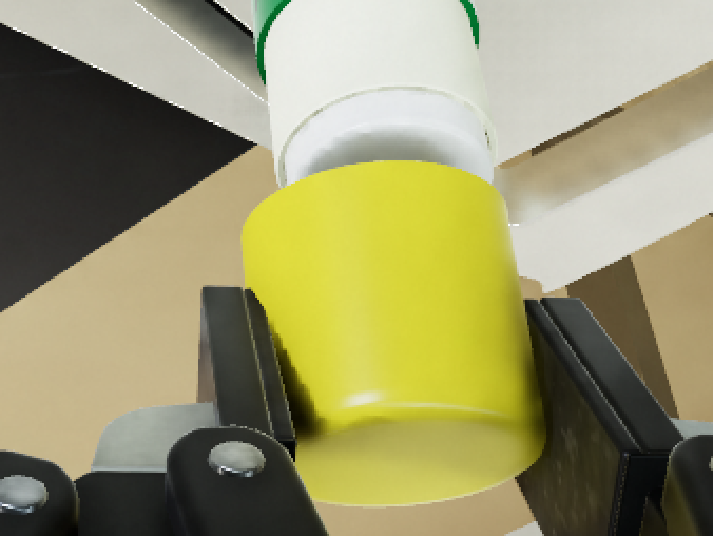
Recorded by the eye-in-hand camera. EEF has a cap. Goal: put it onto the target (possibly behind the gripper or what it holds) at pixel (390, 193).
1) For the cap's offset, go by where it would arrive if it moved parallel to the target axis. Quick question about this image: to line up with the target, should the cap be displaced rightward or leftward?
It should be displaced rightward.

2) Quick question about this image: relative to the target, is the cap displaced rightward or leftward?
It's displaced leftward.

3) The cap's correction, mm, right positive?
2.8 mm

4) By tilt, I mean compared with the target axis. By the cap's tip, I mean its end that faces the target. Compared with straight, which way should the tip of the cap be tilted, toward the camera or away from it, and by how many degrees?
Away from the camera, 10°

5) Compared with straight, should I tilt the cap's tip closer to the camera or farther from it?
Farther from the camera.

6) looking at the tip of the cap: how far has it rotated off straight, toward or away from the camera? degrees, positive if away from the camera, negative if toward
-10°
